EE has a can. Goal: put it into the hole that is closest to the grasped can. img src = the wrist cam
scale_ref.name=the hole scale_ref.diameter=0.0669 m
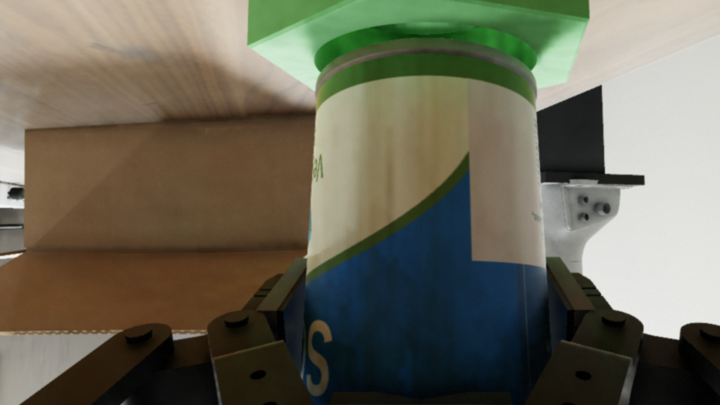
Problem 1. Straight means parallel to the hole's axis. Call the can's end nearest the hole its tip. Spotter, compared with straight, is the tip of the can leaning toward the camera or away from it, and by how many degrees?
Away from the camera, 9.9°
